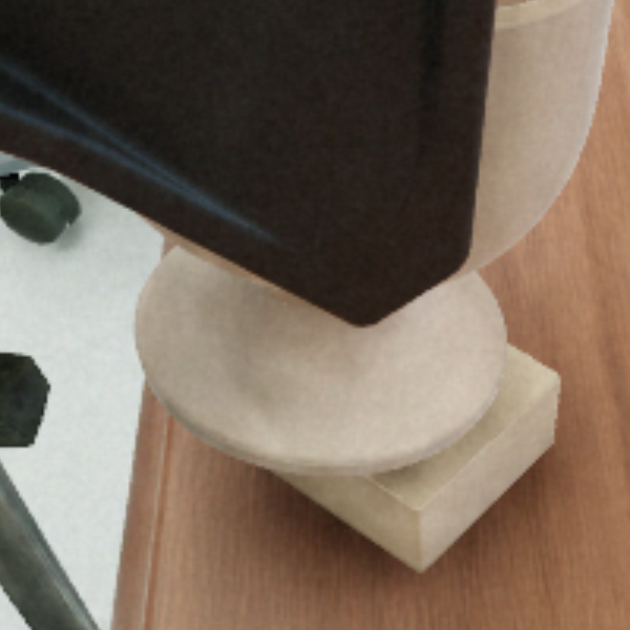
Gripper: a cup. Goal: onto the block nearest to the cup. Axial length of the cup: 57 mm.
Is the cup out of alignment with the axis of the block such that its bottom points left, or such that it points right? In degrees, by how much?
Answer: Left, 5°
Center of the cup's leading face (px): [330, 343]
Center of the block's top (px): [405, 380]
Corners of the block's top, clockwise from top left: [231, 385], [394, 268], [565, 375], [418, 512]
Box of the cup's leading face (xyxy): [138, 227, 502, 481]
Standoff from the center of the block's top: 6.7 mm
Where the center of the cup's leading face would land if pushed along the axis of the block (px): [335, 380]
